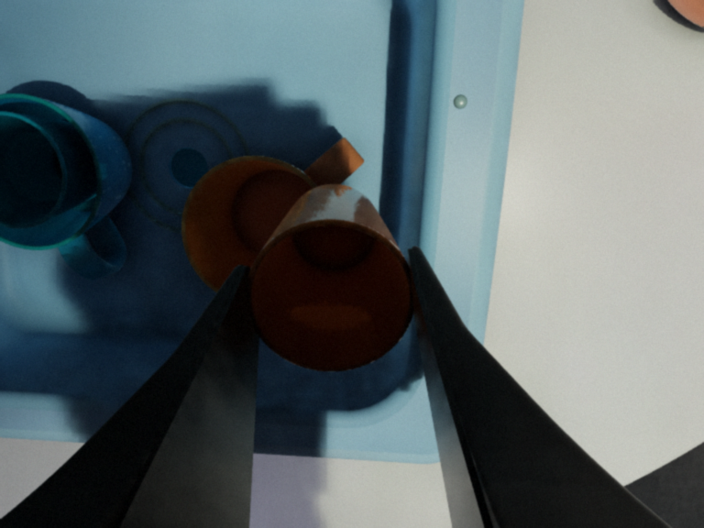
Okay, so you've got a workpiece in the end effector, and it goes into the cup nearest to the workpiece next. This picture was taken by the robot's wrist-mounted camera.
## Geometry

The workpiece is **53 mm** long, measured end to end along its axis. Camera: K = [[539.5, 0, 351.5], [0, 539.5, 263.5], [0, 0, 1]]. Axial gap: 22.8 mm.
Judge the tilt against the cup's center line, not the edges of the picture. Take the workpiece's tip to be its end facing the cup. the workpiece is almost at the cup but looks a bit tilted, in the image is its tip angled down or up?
its tip is angled up.
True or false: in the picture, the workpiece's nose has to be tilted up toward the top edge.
False
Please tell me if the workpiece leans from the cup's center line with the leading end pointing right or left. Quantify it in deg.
4° left
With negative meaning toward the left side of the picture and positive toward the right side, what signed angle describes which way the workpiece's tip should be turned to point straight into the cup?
+4°
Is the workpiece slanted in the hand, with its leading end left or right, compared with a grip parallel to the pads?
Left
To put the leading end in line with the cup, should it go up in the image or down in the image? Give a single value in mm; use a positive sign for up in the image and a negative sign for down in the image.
-7.5
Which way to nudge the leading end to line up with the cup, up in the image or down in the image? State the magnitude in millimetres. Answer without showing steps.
7.5 mm down
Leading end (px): (334, 227)
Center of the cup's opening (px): (257, 234)
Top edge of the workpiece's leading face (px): (333, 182)
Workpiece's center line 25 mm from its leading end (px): (332, 257)
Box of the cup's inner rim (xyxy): [185, 160, 329, 303]
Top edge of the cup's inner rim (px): (253, 160)
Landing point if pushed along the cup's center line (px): (339, 215)
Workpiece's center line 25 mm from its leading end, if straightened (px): (326, 245)
